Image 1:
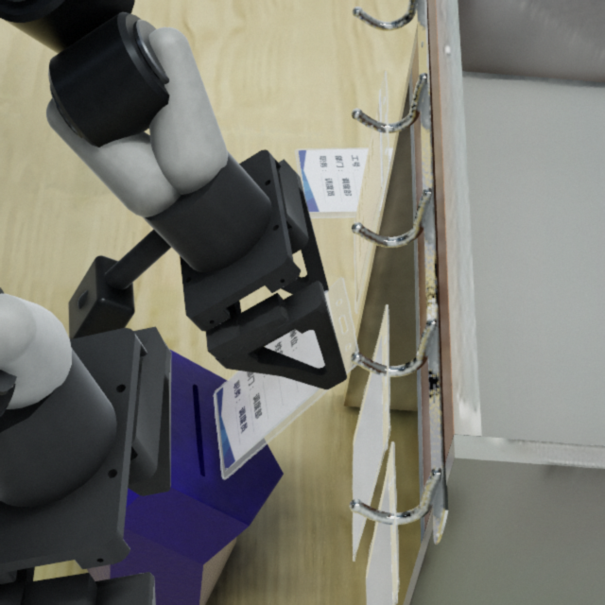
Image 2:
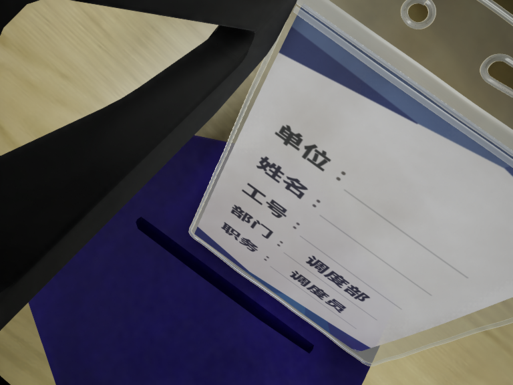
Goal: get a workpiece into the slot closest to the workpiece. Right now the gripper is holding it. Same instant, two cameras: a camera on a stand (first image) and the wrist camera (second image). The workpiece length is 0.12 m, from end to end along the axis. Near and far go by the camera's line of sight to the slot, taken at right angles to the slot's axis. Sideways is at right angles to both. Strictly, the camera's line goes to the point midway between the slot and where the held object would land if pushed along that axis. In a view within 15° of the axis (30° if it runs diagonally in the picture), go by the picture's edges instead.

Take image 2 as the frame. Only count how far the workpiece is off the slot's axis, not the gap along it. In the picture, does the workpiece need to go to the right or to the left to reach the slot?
It needs to go to the left.
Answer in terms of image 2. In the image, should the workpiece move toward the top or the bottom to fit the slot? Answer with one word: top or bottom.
top
